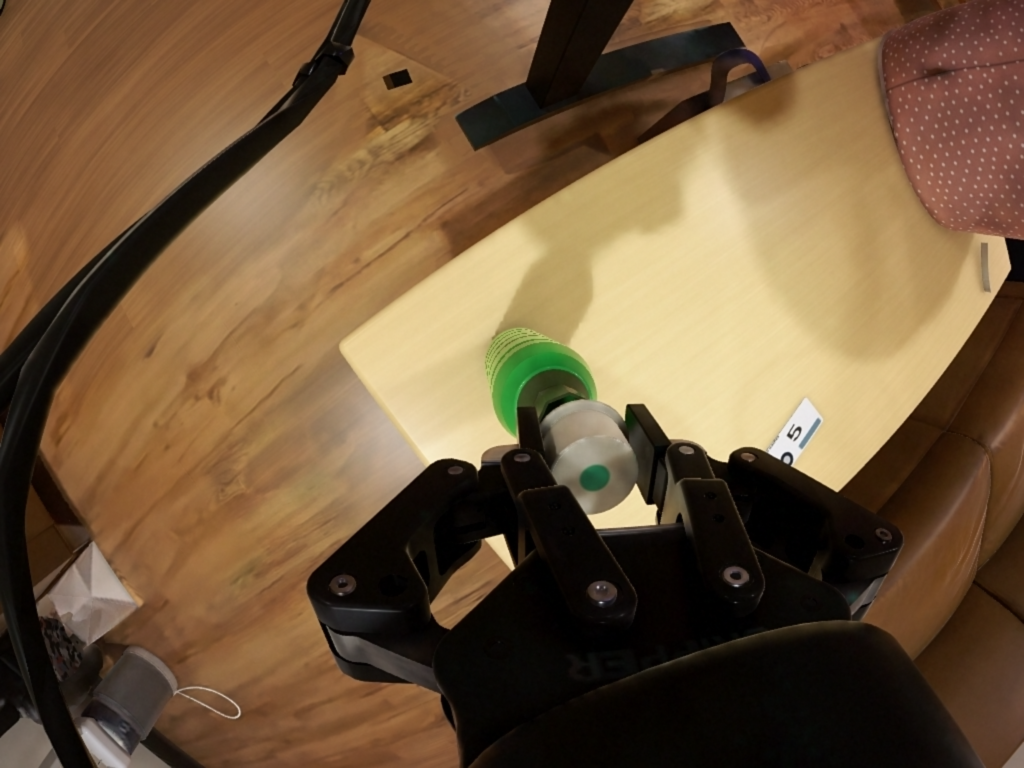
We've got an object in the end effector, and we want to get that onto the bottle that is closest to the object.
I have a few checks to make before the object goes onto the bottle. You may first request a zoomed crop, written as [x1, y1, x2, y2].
[430, 350, 630, 550]
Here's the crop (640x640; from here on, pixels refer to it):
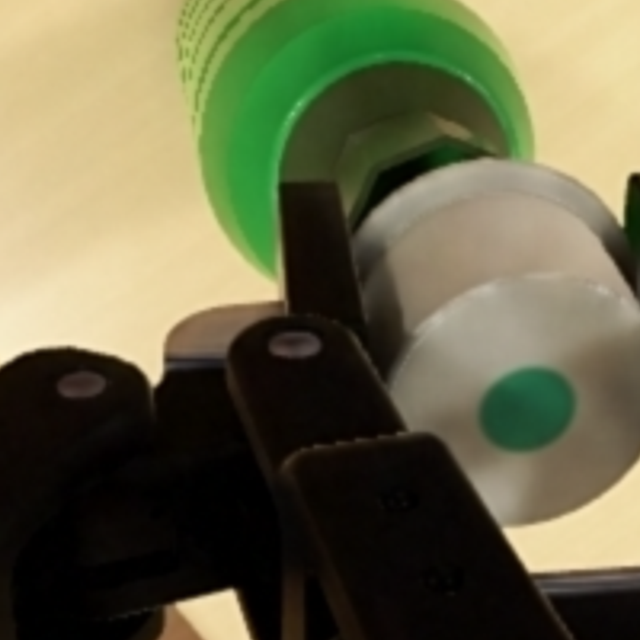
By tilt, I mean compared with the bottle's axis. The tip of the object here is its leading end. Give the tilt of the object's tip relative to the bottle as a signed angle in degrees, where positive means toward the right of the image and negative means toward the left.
+2.1°
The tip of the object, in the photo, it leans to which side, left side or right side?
right
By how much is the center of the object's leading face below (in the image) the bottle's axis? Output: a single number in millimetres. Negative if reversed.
-3.1
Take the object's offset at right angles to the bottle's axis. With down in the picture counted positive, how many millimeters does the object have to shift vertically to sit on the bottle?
3.1 mm
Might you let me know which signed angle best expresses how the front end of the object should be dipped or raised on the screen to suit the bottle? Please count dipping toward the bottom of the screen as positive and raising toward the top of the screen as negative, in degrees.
+9.3°
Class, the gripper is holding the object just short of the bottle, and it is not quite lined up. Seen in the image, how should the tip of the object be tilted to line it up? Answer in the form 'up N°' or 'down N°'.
down 9.3°
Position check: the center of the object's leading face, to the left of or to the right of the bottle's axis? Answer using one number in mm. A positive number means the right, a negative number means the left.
-4.0
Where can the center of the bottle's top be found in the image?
(441, 236)
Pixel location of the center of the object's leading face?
(483, 302)
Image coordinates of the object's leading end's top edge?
(494, 154)
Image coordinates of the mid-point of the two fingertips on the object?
(478, 252)
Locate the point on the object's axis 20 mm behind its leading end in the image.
(521, 392)
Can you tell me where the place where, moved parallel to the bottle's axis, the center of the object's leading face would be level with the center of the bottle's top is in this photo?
(414, 215)
